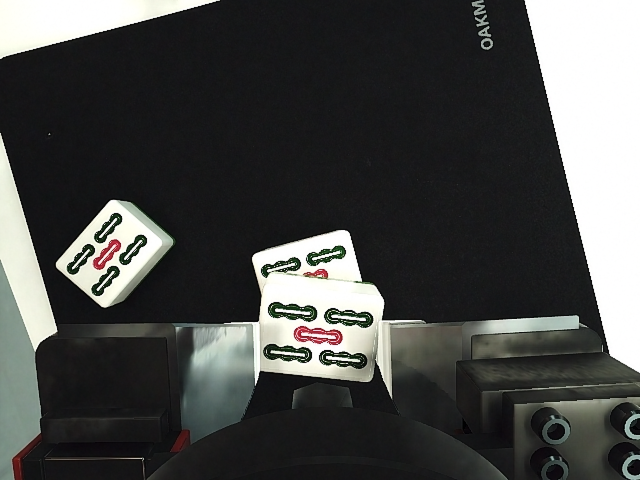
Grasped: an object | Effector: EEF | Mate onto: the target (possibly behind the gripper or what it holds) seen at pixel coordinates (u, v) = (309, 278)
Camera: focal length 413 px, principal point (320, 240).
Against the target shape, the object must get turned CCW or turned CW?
CCW
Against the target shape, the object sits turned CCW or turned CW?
CW
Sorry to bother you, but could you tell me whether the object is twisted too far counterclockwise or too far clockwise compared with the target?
Clockwise
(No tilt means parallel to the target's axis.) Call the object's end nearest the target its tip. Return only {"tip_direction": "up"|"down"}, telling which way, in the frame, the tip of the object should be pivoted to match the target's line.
{"tip_direction": "down"}
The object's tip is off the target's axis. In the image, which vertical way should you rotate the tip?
Down
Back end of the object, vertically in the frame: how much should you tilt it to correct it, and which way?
7°, up
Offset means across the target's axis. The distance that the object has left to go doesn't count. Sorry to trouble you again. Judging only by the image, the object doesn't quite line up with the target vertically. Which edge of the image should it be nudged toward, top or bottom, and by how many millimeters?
Top, 14 mm
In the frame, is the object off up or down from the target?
down
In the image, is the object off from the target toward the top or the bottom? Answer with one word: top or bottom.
bottom
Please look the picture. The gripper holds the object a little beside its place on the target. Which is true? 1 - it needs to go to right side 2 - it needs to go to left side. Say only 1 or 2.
2
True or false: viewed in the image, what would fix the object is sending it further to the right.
False
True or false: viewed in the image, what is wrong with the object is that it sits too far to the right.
True
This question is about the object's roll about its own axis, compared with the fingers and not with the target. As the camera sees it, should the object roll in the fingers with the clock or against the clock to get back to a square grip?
against the clock
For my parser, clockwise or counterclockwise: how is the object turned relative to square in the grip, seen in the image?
clockwise
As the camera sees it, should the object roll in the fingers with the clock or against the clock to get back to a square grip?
against the clock
